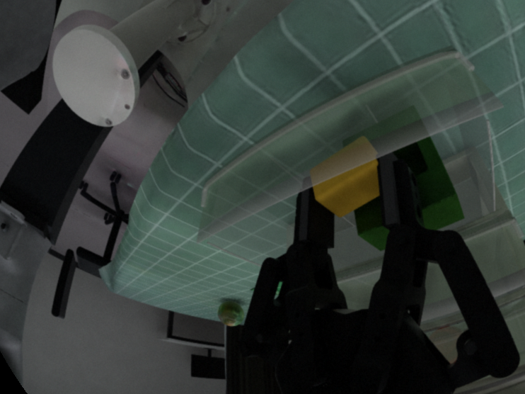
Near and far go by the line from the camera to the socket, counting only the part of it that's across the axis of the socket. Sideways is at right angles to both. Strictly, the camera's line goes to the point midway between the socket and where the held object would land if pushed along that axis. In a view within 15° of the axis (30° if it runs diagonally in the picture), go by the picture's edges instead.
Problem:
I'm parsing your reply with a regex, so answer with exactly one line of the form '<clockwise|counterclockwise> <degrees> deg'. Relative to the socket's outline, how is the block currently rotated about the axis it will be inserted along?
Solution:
counterclockwise 8 deg
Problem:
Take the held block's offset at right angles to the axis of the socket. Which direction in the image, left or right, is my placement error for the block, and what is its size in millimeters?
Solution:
Left, 21.2 mm
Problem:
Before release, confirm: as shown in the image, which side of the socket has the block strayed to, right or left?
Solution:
Left
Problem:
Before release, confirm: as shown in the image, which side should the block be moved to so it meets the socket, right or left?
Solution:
Right
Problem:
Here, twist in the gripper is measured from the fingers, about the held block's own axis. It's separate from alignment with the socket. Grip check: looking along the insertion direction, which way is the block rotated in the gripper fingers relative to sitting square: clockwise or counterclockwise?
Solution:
Counterclockwise
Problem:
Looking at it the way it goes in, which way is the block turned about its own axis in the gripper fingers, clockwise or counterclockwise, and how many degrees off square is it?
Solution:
19° counterclockwise
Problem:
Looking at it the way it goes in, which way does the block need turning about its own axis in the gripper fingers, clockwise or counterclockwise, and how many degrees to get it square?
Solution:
19° clockwise
